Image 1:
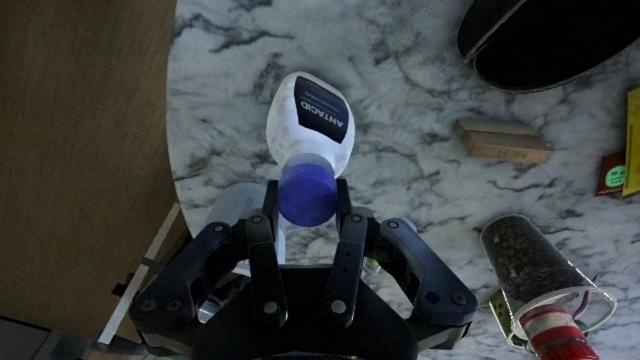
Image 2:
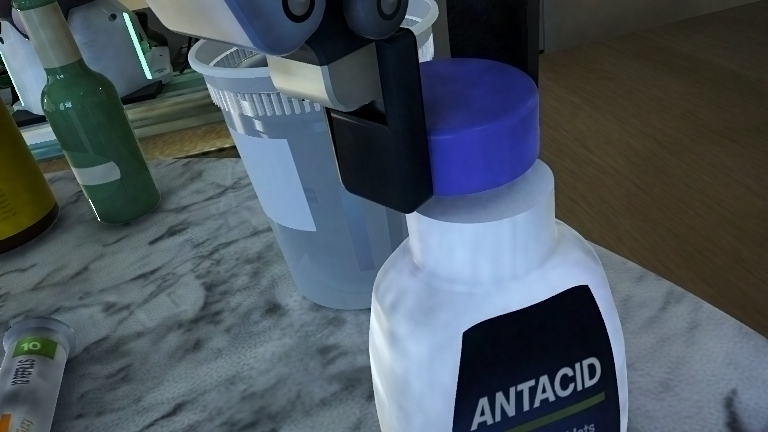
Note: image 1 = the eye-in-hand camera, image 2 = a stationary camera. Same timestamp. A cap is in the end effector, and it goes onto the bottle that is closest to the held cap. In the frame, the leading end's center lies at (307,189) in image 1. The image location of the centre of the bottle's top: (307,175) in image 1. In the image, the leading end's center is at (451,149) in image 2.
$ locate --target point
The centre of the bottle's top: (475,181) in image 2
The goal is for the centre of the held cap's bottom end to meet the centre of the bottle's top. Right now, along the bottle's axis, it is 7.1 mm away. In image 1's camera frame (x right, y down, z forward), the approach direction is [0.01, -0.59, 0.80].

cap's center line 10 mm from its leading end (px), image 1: (307,198)
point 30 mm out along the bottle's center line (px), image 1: (306,205)
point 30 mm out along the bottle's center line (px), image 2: (463,56)
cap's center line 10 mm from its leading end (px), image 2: (449,111)
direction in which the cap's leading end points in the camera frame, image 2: [0.12, 0.80, 0.59]
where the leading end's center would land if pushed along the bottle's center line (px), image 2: (454,175)
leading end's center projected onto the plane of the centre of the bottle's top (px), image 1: (308,183)
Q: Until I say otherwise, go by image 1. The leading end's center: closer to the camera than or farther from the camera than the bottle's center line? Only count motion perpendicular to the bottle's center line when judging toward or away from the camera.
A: farther
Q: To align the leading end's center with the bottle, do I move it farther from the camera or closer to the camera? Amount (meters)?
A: 0.006 m closer
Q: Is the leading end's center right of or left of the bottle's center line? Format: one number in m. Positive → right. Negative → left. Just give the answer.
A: 0.001
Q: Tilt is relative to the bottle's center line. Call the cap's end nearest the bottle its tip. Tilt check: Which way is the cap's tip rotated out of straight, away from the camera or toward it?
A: The tip is rotated 5° away from the camera.
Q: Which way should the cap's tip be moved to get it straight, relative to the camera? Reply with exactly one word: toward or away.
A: toward
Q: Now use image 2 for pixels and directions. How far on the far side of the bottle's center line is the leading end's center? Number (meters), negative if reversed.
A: 0.004
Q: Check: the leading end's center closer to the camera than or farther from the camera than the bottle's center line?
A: farther
